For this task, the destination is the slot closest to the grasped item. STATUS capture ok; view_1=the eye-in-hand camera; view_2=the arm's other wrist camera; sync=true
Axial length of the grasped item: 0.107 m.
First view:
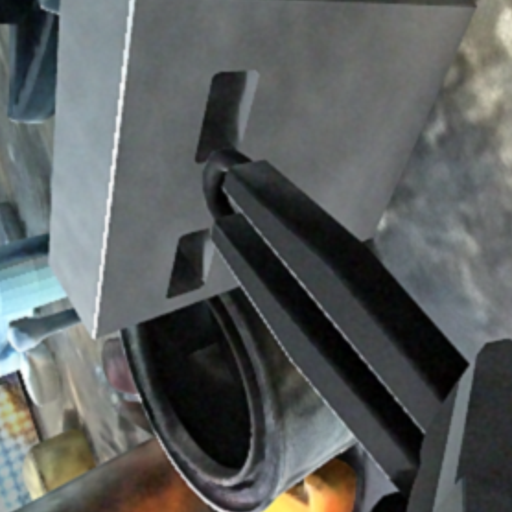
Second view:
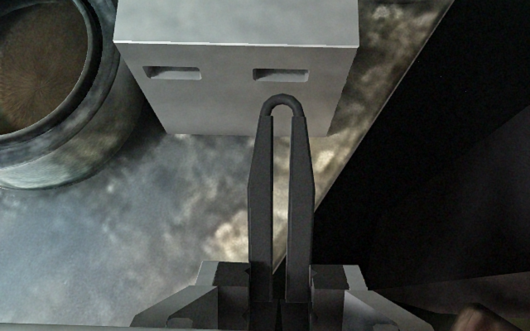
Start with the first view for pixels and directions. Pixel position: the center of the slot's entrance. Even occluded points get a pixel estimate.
(226, 117)
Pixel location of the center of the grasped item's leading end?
(208, 164)
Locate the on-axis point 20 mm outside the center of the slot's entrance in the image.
(283, 179)
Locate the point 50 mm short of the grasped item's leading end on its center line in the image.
(395, 383)
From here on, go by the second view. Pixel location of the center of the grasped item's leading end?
(282, 93)
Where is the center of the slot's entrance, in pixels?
(280, 75)
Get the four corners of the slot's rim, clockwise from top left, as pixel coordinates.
(252, 68), (309, 69), (307, 82), (253, 81)
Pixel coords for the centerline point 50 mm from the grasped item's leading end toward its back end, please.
(280, 237)
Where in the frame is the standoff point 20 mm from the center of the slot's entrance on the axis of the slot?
(279, 124)
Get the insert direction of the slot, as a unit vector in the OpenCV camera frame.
[0.03, -0.96, 0.28]
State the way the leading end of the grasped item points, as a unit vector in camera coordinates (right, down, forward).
[0.03, -0.96, 0.28]
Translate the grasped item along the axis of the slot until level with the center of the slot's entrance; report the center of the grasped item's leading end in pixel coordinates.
(283, 60)
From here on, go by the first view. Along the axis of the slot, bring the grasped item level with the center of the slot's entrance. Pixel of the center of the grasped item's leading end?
(172, 122)
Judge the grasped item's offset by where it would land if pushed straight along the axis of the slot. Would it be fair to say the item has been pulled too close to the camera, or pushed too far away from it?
pulled
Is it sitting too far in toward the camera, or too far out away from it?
Too far in toward the camera
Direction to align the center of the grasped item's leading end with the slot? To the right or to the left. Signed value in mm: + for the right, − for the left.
8.2
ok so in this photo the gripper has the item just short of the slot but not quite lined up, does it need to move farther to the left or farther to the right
farther to the right
